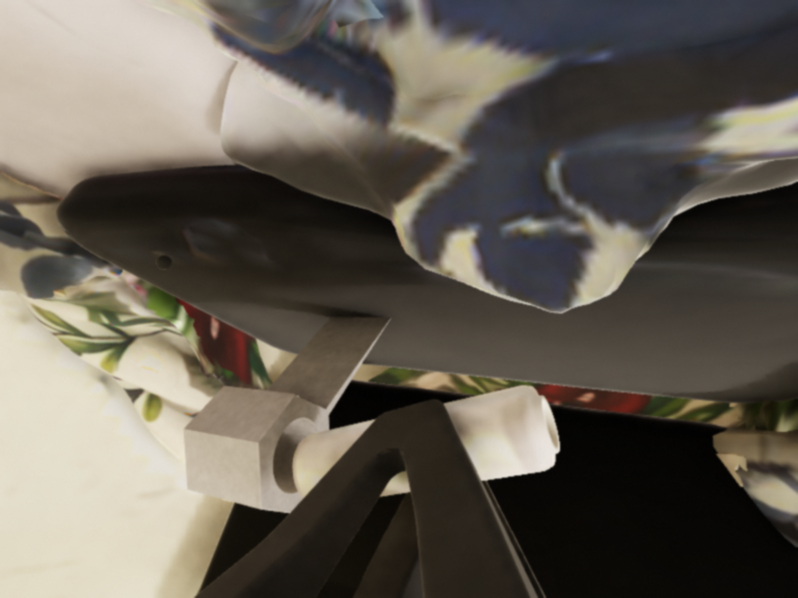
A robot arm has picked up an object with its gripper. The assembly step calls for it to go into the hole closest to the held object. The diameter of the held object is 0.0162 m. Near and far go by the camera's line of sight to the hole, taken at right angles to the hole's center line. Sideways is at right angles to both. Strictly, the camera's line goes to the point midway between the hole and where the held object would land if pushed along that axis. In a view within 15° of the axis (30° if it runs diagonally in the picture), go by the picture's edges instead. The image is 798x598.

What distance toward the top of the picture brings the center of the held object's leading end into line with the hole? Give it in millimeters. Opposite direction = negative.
+3.1
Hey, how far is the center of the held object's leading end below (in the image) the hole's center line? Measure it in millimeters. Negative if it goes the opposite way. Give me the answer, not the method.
+3.1
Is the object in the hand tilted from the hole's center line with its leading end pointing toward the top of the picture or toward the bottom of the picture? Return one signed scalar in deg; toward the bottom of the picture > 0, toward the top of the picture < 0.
+17
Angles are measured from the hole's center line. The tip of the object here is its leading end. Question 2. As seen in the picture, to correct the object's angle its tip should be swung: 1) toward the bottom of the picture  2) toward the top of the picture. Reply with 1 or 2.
2
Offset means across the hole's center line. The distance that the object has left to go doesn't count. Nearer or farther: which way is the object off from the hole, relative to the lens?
Nearer
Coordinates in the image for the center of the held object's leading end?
(308, 470)
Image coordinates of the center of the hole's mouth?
(298, 454)
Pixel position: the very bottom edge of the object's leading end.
(307, 503)
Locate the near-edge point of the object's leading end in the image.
(288, 467)
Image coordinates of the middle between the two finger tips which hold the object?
(430, 440)
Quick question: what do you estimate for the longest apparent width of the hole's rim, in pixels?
78
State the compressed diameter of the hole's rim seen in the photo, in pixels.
45
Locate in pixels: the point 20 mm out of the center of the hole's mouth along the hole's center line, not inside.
(364, 467)
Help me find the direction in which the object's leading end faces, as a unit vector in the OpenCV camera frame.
[-0.87, 0.30, 0.39]
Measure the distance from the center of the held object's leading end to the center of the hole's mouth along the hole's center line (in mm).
7.4
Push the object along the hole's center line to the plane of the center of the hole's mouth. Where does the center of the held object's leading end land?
(284, 465)
